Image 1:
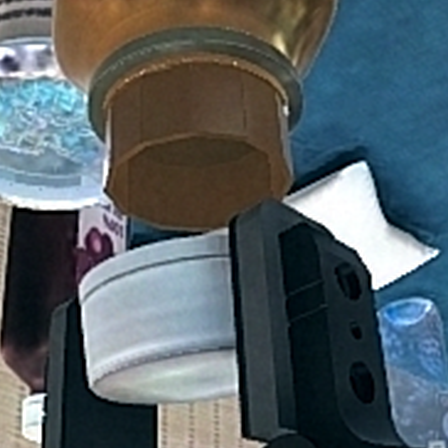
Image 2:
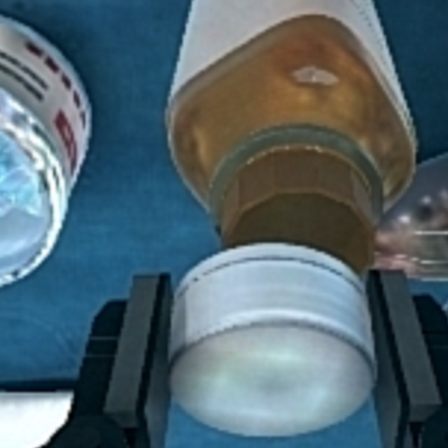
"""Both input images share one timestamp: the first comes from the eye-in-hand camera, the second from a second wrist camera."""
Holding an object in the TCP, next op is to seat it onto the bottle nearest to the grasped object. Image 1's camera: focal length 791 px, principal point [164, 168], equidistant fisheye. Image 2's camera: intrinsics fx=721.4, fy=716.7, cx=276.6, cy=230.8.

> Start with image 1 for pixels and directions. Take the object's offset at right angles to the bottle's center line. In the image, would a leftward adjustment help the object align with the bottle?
No

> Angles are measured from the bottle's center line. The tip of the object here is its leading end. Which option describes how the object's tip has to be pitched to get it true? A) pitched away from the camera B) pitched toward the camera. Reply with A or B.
A

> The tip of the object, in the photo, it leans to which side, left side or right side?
left

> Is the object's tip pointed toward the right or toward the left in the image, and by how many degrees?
Toward the left, 6°

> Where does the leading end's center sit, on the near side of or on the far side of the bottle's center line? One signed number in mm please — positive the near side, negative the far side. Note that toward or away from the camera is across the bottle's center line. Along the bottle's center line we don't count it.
-7.3

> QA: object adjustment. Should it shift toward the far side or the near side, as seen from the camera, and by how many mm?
Near side, 7.3 mm

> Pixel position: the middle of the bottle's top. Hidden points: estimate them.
[198, 186]

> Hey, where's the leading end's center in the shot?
[191, 280]

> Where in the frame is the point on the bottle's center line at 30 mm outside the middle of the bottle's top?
[204, 341]

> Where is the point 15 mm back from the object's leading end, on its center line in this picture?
[201, 359]

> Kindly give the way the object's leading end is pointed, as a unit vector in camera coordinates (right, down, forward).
[-0.11, -0.88, 0.47]

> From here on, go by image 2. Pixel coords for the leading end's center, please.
[270, 310]

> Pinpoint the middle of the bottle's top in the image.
[299, 250]

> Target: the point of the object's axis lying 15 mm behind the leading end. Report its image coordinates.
[271, 370]

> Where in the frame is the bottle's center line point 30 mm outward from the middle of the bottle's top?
[304, 348]

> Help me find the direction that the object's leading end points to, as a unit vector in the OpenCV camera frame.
[-0.02, -0.71, 0.71]

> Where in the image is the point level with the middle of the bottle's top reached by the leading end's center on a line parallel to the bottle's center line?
[270, 263]

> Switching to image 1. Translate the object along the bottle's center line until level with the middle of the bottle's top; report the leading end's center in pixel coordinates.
[189, 206]

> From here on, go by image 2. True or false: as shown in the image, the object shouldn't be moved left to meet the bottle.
True

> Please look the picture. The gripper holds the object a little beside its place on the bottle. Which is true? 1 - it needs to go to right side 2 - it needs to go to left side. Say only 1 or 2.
1
